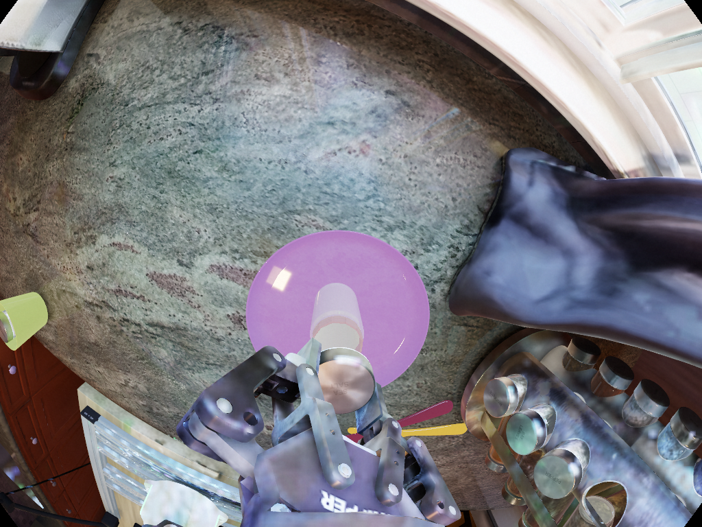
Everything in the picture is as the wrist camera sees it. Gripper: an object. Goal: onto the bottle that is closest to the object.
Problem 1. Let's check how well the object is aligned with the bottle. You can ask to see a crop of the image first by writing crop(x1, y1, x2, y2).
crop(250, 250, 400, 400)
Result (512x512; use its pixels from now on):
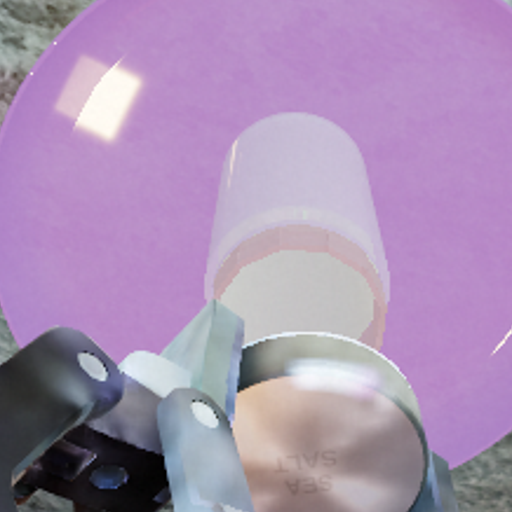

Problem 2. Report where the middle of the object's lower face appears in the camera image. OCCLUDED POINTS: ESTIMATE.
[303, 430]

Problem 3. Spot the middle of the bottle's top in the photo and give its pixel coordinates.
[298, 322]

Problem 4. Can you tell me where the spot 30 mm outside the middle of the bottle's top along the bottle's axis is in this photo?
[301, 398]

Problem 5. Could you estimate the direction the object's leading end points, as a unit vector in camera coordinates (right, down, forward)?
[-0.08, -0.21, 0.97]

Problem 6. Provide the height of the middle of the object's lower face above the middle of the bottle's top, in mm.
32 mm

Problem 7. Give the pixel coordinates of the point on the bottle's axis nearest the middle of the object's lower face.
[301, 404]

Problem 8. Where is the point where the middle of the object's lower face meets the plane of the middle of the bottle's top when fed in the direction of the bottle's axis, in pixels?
[300, 347]

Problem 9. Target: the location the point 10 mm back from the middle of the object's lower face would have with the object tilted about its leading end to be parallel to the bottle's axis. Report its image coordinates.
[305, 461]

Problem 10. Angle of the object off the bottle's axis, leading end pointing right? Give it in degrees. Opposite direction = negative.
-1.0

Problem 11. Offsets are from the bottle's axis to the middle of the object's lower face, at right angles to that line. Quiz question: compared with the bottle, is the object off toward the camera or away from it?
Away from it
